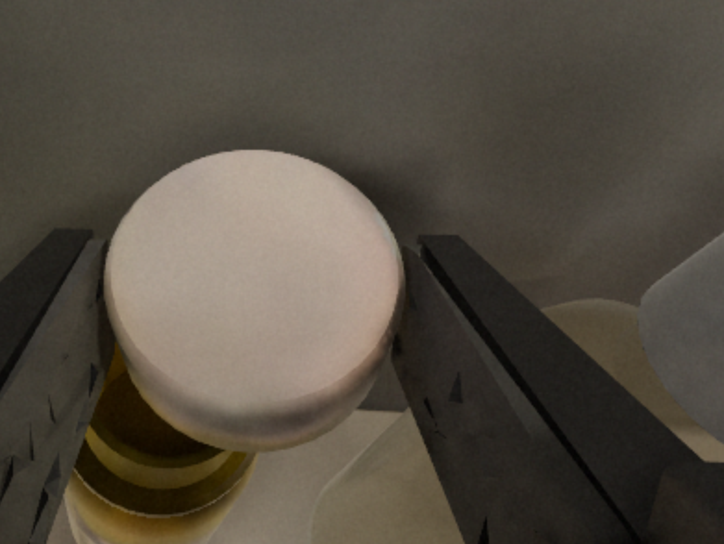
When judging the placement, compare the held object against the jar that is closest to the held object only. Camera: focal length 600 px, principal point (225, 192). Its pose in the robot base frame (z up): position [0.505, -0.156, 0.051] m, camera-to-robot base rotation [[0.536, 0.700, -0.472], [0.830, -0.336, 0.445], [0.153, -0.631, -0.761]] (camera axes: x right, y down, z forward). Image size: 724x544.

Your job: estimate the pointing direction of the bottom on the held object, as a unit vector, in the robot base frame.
[0.04, 0.18, -0.98]
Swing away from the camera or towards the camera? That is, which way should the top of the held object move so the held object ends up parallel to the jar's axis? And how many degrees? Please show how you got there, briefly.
If it were straight, the held object would be seen about 30° from end-on
It's seen about 25° from end-on
Its top leans 30 - 25 = 5° towards the camera, so its bottom points away from the camera
=> 5 degrees away
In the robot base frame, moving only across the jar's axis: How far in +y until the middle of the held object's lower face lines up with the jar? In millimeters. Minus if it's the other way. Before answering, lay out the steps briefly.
Move right ≈ -8.1 mm, along [0.73, 0.68, 0.00]
Move away from the camera ≈ -1.7 mm, along [-0.68, 0.73, 0.00]
y: -8.1 × 0.68 + -1.7 × 0.73 = -6.7 mm
=> -6.7
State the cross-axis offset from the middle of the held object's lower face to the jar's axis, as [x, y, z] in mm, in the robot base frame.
[-4.8, -6.7, 0.0]
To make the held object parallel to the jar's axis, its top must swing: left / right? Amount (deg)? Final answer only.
9 degrees right
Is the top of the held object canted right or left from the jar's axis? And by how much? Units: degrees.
9 degrees left
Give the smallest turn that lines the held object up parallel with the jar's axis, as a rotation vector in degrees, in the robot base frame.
[-10, 3, 0]
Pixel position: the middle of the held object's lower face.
(251, 316)
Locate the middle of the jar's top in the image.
(170, 372)
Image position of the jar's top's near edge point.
(139, 464)
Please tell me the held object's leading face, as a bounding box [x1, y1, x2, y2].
[120, 209, 384, 455]
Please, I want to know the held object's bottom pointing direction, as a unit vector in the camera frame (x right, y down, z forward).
[0.02, 0.59, 0.81]
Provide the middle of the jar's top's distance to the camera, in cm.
9.0 cm
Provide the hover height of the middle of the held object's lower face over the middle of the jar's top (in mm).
18.7
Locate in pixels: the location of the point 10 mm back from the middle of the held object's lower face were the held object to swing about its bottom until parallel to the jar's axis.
(268, 272)
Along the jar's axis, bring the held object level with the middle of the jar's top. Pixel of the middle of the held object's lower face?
(227, 378)
